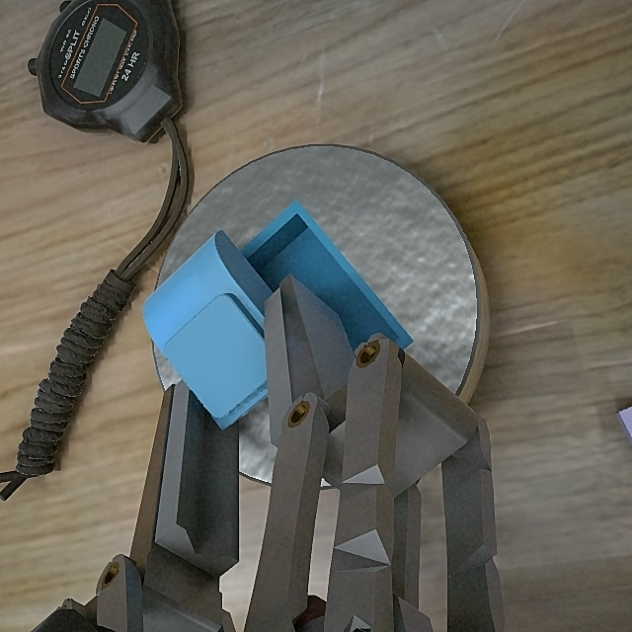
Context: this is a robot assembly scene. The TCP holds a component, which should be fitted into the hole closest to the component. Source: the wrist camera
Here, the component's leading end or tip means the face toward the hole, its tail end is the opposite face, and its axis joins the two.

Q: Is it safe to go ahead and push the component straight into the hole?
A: No. Tilt the component's tail end 14° toward the top of the picture and 8° further from the camera, pivoting on its leading end. Turn it 2° anticlockwise, as seen from its tail end. Move the component 10 mm toward the top of the picture and 15 mm nearer to the camera. Then slide it straight in.

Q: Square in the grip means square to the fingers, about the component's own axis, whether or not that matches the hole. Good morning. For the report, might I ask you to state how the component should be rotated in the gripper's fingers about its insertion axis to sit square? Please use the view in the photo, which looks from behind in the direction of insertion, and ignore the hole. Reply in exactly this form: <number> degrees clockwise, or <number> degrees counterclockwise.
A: 2 degrees counterclockwise

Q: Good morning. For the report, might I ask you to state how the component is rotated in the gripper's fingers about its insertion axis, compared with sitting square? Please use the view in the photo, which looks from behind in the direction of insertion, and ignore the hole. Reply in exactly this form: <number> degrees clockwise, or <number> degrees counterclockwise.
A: 2 degrees clockwise
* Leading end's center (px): (235, 322)
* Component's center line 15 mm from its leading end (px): (214, 330)
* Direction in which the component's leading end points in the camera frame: [0.28, -0.13, 0.95]
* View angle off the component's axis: 24°
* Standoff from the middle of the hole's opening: 13 mm
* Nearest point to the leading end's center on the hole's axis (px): (287, 305)
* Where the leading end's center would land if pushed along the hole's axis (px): (252, 327)
